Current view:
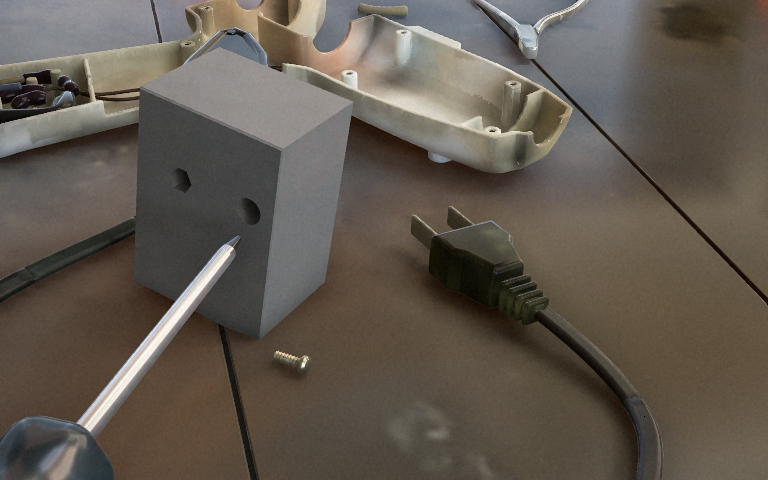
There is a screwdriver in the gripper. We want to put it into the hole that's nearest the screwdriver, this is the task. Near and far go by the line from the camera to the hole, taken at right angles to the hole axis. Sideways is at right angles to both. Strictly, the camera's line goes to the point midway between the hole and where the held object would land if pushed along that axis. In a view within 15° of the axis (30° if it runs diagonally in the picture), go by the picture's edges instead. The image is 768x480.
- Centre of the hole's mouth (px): (248, 211)
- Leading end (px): (238, 238)
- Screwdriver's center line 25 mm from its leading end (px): (196, 291)
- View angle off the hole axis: 45 degrees
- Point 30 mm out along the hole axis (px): (165, 270)
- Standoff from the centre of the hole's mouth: 4.2 mm
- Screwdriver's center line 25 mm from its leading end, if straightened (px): (170, 288)
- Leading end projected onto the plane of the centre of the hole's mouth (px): (249, 230)

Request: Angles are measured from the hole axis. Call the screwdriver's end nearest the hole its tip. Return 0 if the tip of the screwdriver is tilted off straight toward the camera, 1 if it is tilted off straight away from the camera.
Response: 1

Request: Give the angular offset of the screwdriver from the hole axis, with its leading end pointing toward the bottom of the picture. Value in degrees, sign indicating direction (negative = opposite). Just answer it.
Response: -9

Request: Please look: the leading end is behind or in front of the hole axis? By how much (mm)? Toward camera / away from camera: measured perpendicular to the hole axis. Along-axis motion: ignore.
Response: 3.4 mm behind
